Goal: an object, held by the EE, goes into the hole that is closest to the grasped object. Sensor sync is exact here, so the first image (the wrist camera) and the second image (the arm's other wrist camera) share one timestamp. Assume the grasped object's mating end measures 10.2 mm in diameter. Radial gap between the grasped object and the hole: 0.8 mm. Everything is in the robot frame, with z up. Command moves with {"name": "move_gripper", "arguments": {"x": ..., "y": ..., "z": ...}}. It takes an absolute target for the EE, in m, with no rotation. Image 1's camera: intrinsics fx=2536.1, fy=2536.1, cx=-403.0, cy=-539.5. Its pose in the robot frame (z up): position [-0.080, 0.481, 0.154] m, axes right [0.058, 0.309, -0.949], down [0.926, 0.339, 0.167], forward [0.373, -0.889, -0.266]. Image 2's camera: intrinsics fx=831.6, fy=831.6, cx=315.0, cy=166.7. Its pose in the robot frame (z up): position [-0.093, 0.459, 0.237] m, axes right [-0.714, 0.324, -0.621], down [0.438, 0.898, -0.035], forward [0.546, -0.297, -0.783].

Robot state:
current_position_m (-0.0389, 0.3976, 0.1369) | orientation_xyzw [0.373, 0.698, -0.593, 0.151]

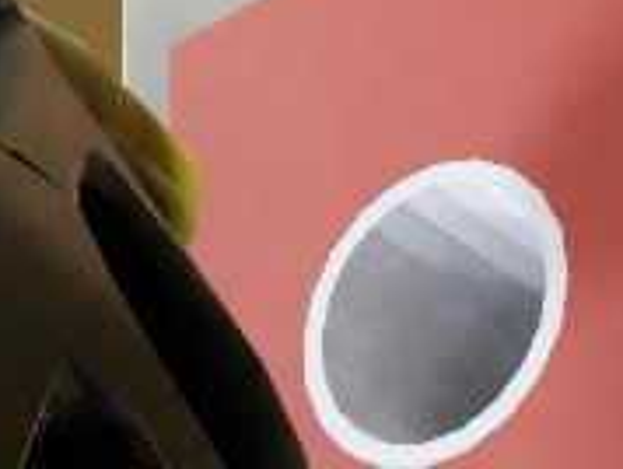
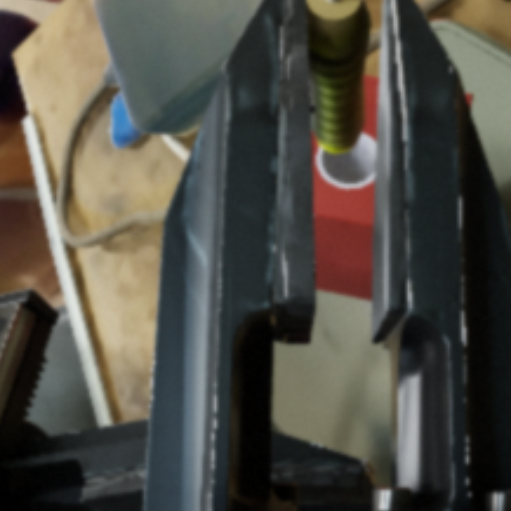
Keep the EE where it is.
{"name": "move_gripper", "arguments": {"x": -0.0389, "y": 0.3976, "z": 0.1369}}
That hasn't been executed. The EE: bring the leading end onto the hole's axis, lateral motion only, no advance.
{"name": "move_gripper", "arguments": {"x": -0.0413, "y": 0.3950, "z": 0.1341}}
